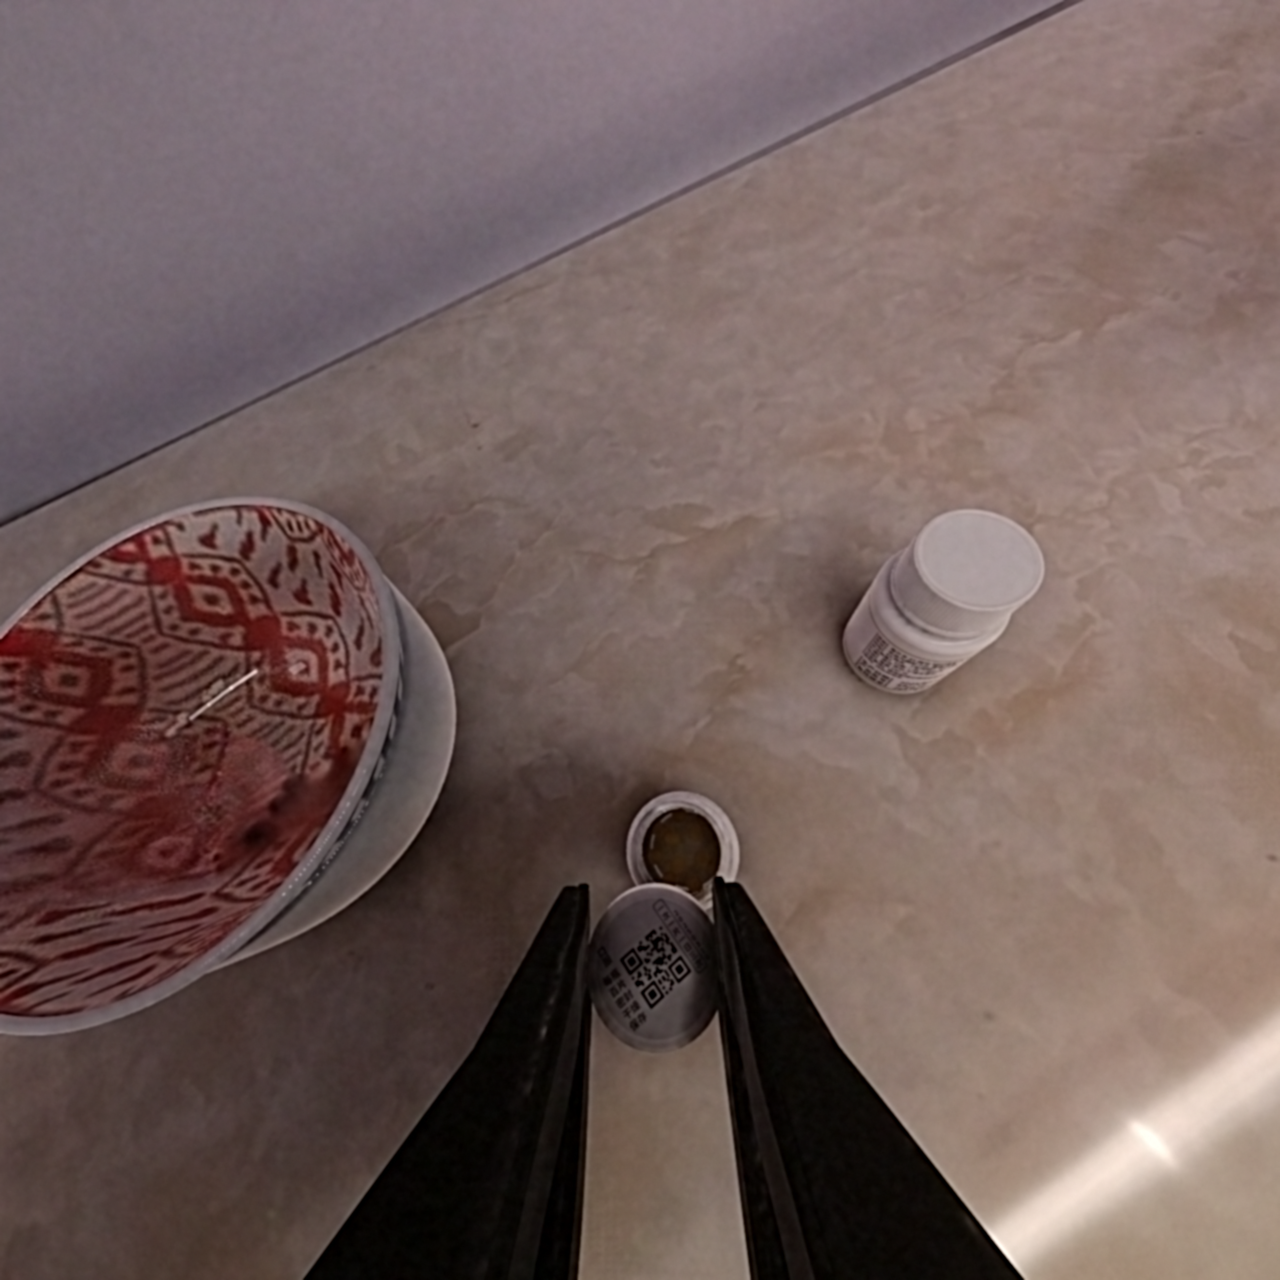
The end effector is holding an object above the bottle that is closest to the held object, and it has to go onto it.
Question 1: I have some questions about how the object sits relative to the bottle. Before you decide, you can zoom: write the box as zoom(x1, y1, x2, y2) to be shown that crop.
zoom(380, 670, 960, 1250)
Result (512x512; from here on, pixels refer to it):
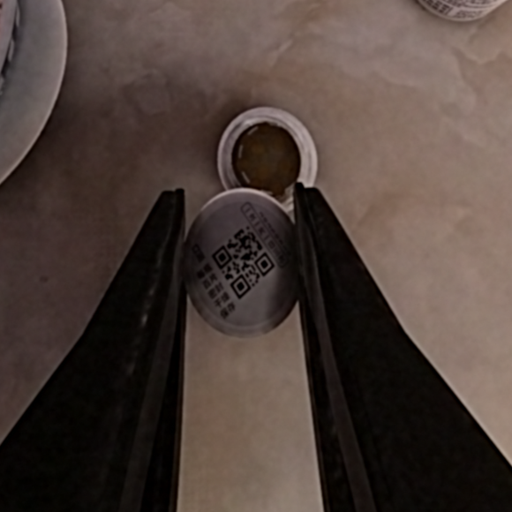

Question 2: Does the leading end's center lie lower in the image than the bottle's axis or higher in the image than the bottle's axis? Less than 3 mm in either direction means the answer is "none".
lower

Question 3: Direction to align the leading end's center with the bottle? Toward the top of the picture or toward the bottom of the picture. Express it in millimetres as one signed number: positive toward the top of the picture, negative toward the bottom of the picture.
19.2

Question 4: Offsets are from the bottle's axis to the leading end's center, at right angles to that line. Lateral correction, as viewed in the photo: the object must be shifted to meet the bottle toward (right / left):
Right

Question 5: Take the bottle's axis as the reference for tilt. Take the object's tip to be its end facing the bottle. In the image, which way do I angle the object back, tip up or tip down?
Tip up

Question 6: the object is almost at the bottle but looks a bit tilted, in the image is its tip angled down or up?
its tip is angled down.

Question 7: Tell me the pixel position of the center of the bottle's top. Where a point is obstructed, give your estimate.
x=263, y=160

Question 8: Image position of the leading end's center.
x=243, y=252

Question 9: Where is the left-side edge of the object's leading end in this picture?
x=186, y=251

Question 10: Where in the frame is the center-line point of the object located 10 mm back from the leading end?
x=243, y=259

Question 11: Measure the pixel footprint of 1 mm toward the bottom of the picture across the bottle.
4.2

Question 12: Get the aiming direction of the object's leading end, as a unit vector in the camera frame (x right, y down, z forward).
[0.04, 0.44, 0.90]

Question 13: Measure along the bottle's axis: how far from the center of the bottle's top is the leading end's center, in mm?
Can't tell exactly when looking along the axis: about 0 to 10 mm. A look from the side would help.

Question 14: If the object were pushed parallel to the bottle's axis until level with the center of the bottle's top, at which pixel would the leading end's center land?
x=247, y=246
